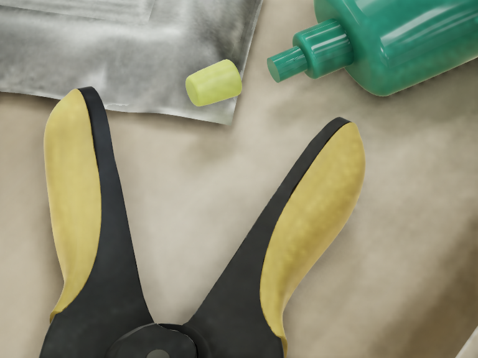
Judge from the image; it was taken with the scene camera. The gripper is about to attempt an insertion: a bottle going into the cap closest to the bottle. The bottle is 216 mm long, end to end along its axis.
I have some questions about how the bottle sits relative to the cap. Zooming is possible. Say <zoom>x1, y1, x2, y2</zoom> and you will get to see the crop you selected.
<zoom>180, 20, 330, 170</zoom>
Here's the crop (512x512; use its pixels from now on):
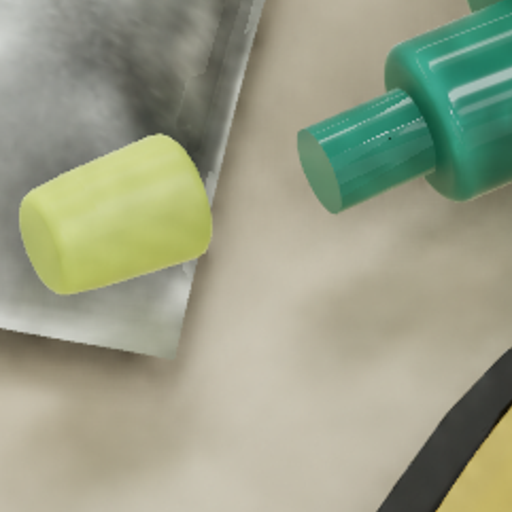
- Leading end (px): (318, 171)
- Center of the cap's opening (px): (184, 193)
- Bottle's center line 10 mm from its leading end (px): (412, 131)
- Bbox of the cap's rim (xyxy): [159, 142, 209, 243]
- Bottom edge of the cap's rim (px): (202, 243)
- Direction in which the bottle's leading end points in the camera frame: [-0.88, 0.40, -0.24]
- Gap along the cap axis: 14.6 mm
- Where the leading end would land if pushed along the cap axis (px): (180, 222)
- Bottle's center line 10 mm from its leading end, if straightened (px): (411, 138)
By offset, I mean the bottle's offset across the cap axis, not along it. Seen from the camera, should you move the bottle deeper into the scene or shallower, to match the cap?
Shallower
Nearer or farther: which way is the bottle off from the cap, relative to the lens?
Farther
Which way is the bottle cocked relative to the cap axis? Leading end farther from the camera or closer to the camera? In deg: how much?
5° farther
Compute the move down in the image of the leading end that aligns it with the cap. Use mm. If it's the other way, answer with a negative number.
-2.4
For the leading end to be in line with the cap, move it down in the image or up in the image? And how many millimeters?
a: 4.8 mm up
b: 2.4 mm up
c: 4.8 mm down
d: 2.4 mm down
b
